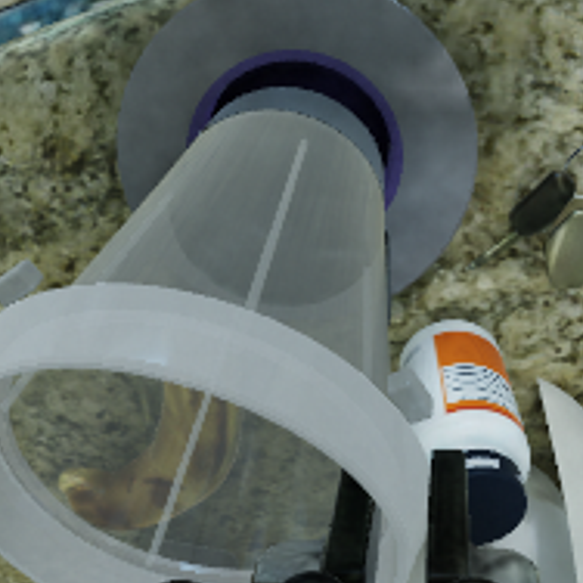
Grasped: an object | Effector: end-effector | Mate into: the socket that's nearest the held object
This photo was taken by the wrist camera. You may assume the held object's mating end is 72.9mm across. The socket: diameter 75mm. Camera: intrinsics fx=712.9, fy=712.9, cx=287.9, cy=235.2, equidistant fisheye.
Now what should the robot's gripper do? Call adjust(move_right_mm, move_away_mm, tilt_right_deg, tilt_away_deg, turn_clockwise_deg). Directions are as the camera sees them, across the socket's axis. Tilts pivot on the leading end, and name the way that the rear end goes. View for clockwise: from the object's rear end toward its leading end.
adjust(-0.4, -4.4, 1, -10, 0)

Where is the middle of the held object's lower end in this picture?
(288, 175)

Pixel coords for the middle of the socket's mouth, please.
(293, 158)

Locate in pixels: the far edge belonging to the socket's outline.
(266, 244)

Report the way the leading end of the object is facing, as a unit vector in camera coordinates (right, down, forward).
[0.16, -0.52, 0.84]

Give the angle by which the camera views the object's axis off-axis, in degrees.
28

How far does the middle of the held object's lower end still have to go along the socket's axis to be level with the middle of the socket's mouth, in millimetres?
Unclear from this far: about 5 to 33 mm. A closer look would settle it.

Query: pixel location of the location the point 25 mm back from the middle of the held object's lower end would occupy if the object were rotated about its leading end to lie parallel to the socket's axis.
(281, 197)

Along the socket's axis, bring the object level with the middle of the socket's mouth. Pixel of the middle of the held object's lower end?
(290, 169)
